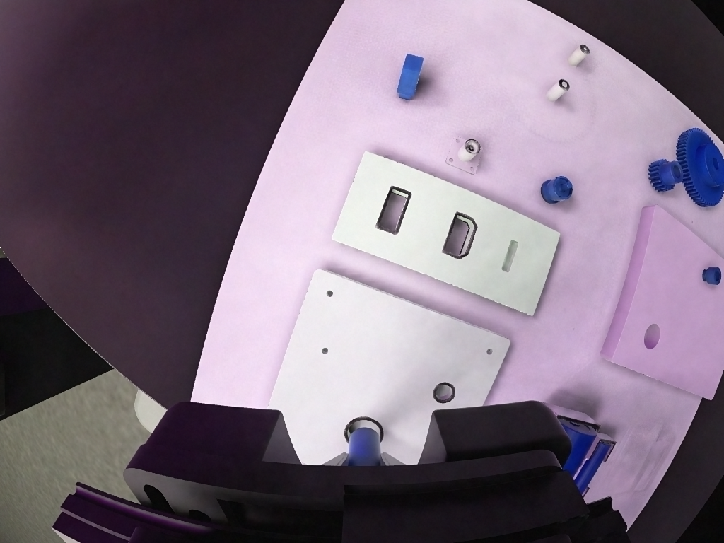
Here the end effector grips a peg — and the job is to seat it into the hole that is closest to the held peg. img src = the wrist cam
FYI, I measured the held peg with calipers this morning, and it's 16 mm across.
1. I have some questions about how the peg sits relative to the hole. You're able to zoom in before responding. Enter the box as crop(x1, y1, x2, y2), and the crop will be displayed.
crop(320, 390, 420, 490)
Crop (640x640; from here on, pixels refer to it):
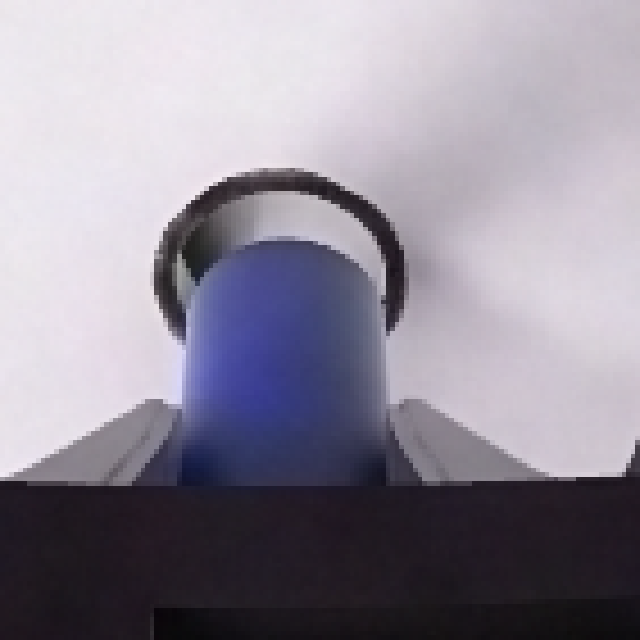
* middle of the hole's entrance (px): (280, 282)
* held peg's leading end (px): (286, 319)
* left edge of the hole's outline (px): (174, 279)
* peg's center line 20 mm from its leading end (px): (284, 445)
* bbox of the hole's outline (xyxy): [175, 191, 385, 368]
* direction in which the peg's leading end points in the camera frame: [0.01, -0.02, 1.00]

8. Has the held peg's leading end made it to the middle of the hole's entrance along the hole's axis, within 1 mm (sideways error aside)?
no
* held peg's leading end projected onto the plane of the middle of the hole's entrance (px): (287, 261)
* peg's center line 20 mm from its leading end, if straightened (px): (283, 449)

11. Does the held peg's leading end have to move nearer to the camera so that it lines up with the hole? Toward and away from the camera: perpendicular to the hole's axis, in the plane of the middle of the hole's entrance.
no

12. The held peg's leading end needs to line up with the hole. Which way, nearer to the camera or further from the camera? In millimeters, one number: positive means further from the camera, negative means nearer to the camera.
2
